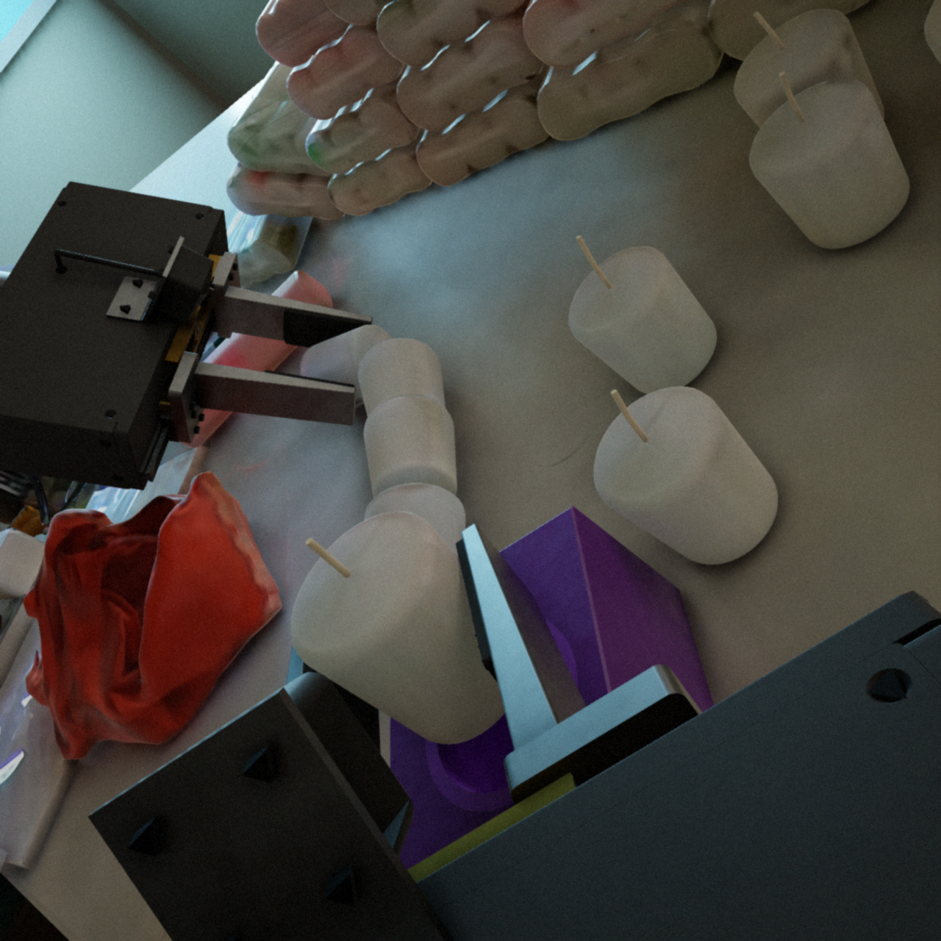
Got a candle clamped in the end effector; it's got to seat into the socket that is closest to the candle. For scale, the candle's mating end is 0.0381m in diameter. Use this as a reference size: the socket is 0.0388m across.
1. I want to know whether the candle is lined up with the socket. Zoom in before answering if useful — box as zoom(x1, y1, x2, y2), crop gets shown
zoom(210, 470, 640, 900)
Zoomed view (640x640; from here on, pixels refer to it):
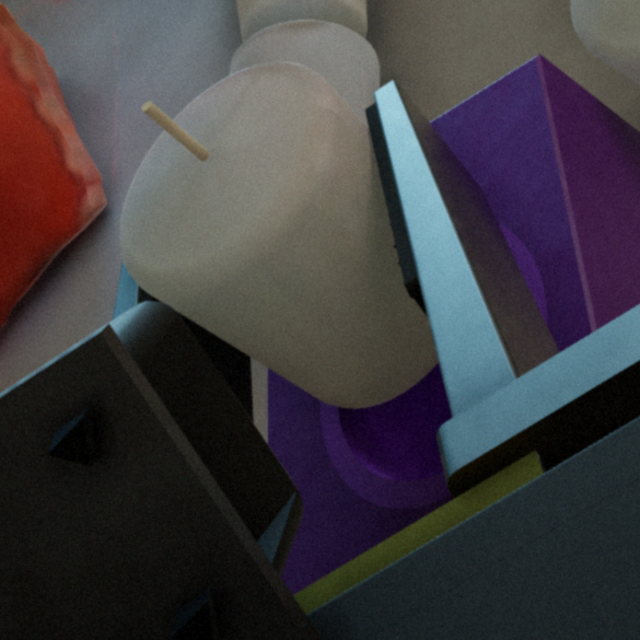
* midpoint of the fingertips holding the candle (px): [304, 227]
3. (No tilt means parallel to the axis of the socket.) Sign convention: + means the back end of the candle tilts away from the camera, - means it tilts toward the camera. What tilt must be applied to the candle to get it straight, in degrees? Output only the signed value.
+2
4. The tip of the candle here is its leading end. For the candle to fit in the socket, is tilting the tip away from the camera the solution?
No
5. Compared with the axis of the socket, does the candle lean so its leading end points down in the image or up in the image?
down
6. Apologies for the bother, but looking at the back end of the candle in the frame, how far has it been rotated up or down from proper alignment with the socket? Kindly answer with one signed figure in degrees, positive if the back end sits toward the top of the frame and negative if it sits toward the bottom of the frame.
+9°
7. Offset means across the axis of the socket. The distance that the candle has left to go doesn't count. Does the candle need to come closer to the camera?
Yes.
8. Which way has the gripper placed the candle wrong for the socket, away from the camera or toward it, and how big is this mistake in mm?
Away from the camera, 5.6 mm.
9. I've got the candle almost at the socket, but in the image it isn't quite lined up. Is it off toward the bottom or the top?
top
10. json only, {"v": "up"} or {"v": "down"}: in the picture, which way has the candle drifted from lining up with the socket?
{"v": "up"}
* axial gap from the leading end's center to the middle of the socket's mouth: 6.2 mm
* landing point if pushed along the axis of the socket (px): [414, 324]
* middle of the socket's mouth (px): [426, 354]
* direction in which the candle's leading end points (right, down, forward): [0.58, 0.61, 0.54]
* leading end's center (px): [388, 311]
